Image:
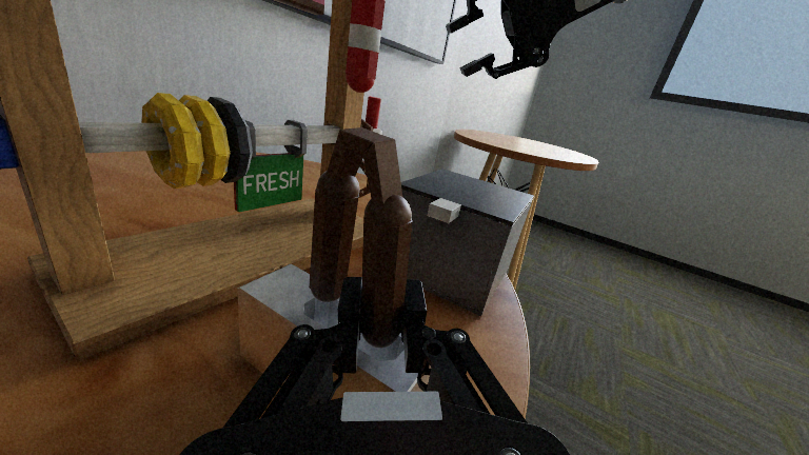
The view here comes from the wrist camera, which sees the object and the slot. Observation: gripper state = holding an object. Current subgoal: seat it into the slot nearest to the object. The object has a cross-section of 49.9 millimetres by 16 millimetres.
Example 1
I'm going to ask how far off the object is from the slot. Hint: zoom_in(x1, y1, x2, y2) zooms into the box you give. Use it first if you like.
zoom_in(200, 100, 550, 450)
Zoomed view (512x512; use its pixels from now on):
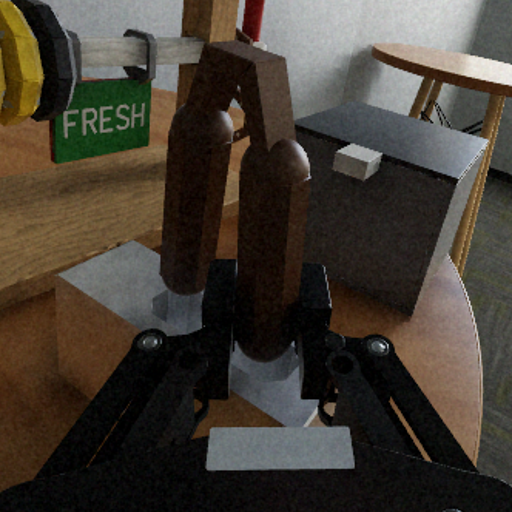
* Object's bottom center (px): (222, 319)
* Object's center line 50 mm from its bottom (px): (234, 174)
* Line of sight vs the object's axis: 44.9 deg
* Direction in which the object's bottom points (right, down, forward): [-0.14, 0.87, 0.48]
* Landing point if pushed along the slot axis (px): (220, 329)
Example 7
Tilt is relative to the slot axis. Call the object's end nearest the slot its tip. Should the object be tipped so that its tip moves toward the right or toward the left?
Its tip should move toward the left.
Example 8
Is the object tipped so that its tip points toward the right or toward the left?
Its tip points toward the right.
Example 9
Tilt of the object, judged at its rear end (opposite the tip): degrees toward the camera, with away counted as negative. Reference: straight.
4.6°
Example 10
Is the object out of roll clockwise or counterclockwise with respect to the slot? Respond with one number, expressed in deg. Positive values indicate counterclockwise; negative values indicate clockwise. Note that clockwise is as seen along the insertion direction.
-9.0
